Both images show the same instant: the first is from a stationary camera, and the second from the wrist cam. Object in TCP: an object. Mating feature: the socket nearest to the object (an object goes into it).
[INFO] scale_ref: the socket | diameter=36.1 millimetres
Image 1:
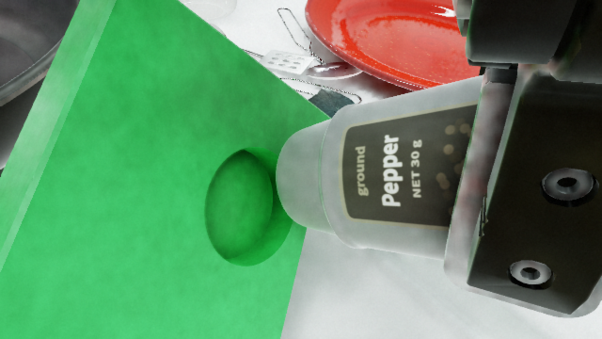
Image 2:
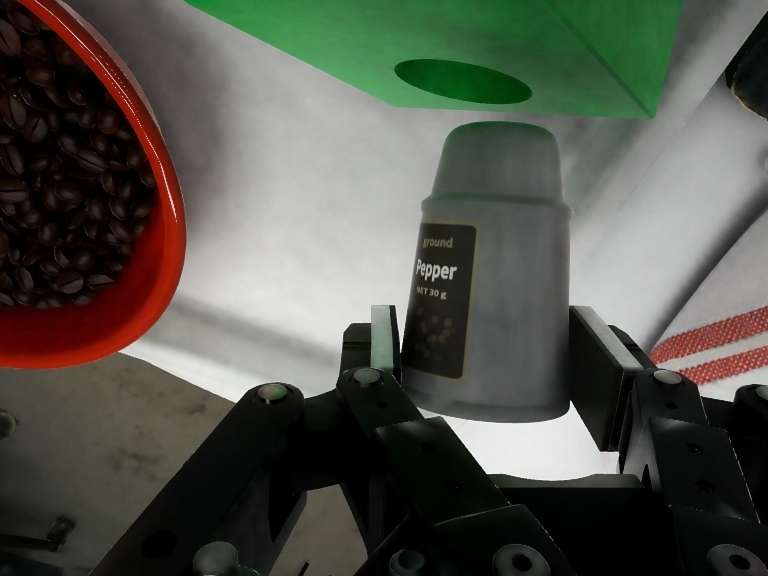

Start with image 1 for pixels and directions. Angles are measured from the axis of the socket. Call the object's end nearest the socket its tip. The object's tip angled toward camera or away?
toward

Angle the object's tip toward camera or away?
away

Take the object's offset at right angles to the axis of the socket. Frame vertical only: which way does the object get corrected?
Toward the bottom

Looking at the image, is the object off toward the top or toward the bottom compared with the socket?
It's off toward the top of the image.

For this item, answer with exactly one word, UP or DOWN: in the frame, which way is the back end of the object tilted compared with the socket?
UP

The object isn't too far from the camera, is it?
Yes, it is.

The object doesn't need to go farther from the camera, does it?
No, it doesn't.

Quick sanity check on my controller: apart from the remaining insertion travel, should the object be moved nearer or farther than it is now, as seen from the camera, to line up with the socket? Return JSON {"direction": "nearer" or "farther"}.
{"direction": "nearer"}
